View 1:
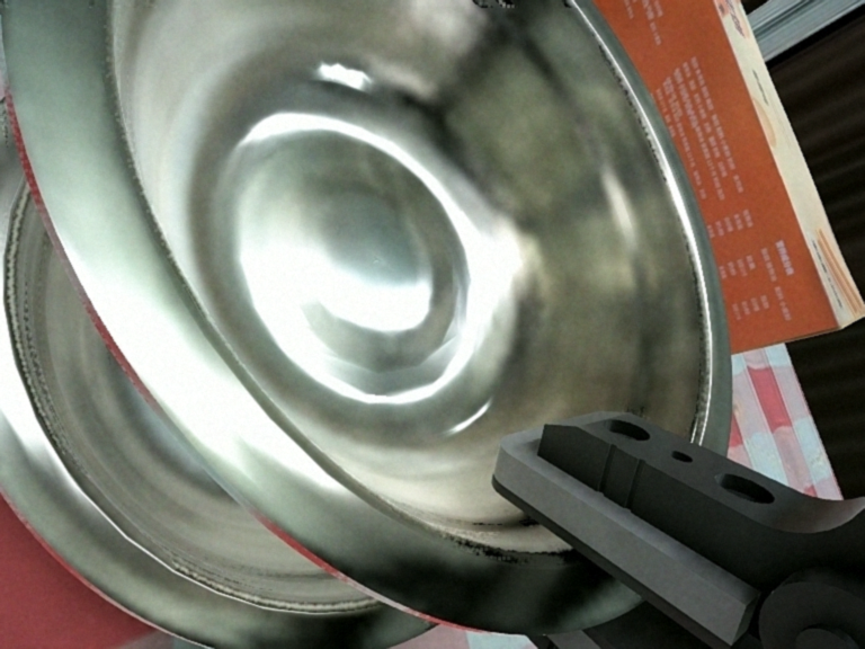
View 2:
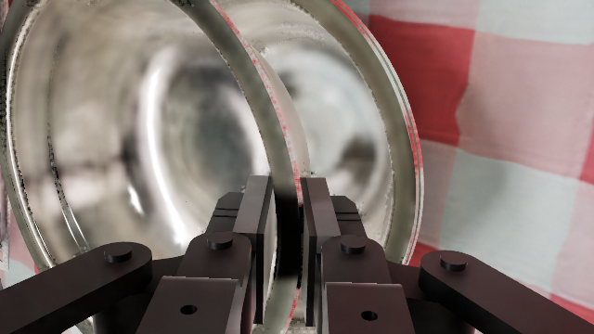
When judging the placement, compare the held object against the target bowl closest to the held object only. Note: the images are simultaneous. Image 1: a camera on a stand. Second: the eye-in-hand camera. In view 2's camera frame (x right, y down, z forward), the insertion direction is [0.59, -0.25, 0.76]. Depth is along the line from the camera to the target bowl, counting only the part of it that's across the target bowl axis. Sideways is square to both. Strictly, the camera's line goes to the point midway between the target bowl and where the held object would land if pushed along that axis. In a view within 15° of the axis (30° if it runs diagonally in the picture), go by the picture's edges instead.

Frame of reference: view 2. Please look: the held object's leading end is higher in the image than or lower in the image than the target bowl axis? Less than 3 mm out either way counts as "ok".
higher

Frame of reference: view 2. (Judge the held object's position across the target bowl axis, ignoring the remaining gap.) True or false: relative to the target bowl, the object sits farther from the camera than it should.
True

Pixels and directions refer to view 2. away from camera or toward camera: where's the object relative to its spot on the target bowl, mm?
away from camera, 5.6 mm

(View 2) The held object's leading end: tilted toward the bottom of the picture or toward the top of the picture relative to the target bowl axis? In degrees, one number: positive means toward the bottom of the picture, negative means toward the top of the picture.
0

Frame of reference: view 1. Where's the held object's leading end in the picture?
[372, 262]

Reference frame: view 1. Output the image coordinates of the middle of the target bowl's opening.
[361, 300]

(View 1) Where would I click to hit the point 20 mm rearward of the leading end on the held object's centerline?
[430, 223]

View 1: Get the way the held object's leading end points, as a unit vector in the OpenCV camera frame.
[-0.63, 0.29, 0.72]

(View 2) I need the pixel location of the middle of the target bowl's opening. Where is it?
[241, 163]

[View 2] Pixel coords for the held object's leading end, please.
[219, 150]

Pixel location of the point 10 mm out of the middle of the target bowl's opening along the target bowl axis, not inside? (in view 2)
[221, 170]

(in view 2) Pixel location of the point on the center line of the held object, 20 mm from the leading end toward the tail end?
[177, 164]

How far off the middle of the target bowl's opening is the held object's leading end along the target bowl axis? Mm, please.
2.2 mm

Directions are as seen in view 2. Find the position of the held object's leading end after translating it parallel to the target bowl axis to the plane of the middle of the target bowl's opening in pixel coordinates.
[224, 149]

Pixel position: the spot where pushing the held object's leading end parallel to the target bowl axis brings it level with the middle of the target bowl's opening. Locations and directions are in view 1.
[366, 266]

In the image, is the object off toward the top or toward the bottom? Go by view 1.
Top

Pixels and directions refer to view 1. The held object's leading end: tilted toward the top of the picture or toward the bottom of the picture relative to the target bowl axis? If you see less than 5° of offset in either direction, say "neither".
neither
